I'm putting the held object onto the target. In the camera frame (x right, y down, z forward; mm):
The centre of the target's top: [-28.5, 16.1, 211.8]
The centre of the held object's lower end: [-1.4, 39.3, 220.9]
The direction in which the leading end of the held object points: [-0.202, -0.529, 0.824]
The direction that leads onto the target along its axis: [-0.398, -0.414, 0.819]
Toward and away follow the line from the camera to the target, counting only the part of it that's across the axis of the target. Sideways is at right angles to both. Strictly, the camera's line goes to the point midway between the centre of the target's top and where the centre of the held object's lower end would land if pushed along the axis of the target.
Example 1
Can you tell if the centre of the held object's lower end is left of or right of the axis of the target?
Right

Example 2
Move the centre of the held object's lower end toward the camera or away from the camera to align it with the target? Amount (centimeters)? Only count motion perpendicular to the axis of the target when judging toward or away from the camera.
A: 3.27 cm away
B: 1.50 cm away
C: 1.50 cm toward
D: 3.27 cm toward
D

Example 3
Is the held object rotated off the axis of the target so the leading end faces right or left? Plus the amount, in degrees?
Right, 13°
